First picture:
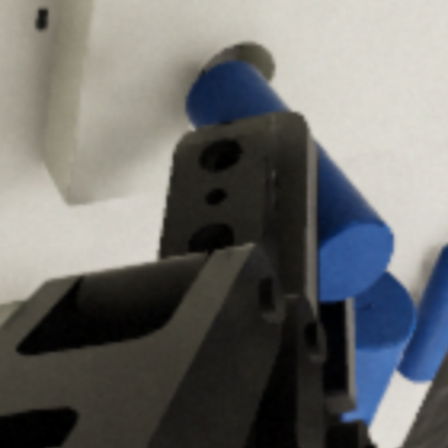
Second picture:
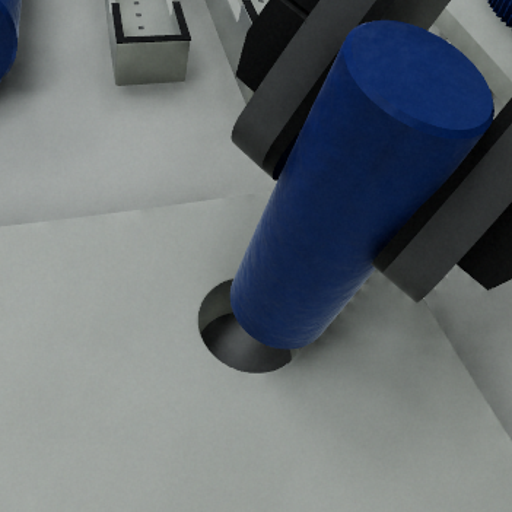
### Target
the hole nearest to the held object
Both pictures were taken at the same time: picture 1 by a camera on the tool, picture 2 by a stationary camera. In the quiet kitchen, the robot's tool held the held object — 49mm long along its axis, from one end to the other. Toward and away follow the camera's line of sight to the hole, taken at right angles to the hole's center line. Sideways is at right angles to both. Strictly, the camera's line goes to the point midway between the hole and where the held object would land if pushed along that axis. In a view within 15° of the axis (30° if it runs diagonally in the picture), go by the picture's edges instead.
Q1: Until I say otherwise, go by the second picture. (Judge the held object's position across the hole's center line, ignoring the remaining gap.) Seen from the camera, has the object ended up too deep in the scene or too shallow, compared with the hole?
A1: Too deep

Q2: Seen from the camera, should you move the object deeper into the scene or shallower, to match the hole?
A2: Shallower

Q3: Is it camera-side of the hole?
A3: No.

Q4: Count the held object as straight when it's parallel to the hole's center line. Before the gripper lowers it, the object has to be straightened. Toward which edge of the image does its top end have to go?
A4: Left

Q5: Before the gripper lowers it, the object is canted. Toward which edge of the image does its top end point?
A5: Right

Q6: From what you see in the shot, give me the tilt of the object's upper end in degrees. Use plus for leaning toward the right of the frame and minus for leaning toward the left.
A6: 6°

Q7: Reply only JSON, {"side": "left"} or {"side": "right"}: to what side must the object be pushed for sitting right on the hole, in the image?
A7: {"side": "left"}

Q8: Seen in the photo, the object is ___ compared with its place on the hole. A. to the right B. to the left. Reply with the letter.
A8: A
